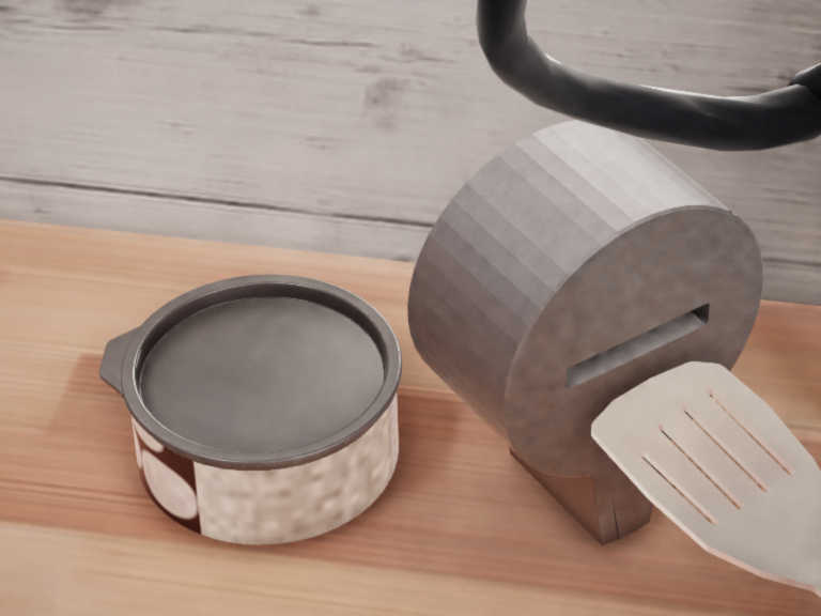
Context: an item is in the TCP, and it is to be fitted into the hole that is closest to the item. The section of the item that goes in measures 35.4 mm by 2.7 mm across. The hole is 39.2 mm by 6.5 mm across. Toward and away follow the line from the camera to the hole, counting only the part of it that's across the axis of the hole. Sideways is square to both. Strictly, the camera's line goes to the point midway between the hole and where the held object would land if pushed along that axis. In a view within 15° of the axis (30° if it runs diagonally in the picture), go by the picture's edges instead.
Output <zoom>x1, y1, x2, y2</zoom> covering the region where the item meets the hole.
<zoom>381, 170, 821, 610</zoom>
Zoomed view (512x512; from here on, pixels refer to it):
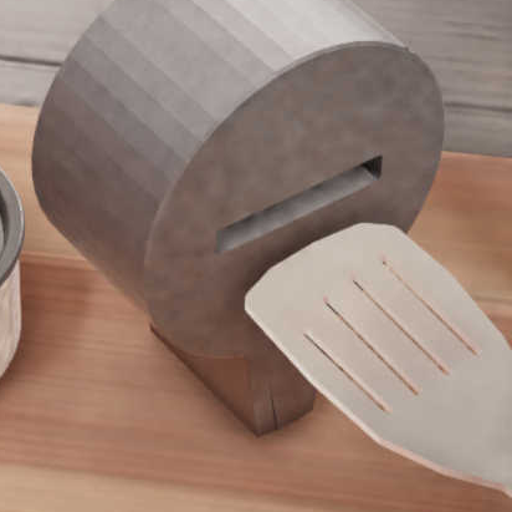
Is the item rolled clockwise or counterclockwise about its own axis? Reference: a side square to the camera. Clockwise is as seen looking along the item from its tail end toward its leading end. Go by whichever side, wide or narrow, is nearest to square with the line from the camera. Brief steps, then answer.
Across its leading end, its midline runs from (253, 280) to (353, 222)
Square to the camera, that would run from (259, 295) to (348, 206)
So it's rolled about 28° clockwise
Final answer: Clockwise
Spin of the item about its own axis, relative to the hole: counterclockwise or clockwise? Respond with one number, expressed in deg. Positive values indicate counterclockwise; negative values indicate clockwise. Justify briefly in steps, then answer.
Across its leading end, its midline runs from (253, 280) to (353, 222)
Matched to the hole, that would run from (253, 275) to (353, 227)
So it's rolled about 6° counterclockwise
Final answer: 6
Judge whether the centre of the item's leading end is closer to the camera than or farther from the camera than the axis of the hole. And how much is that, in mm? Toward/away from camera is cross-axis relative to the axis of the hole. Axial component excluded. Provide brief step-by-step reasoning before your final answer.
Leading end at (303, 251), hole at (299, 205)
Gap along the axis ≈ 4.9 mm
Pushed straight in, it lands at (288, 236)
Its miss has a component of 12.8 px farther from the camera
Scale that way ≈ 3.07 px/mm
Offset = 12.8 / 3.07 = 4.2 mm
Final answer: Farther, 4.2 mm
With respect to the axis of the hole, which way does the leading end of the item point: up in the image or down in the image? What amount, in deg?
Up, 2°
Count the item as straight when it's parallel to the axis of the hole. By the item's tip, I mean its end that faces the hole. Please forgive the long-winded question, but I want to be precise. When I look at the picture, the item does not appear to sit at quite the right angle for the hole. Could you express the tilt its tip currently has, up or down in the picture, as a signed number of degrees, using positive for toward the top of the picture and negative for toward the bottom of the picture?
+2°
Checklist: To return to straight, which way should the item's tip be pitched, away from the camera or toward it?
The tip should be pitched 3° away from the camera.
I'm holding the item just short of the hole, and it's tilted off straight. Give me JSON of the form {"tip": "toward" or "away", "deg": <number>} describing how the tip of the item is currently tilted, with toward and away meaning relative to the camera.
{"tip": "toward", "deg": 3}
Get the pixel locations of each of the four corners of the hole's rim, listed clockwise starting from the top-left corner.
(216, 231), (382, 153), (380, 179), (215, 257)
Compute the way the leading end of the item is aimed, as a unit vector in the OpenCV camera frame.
[-0.55, -0.58, 0.60]
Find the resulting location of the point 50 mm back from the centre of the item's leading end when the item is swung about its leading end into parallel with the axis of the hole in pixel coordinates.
(474, 407)
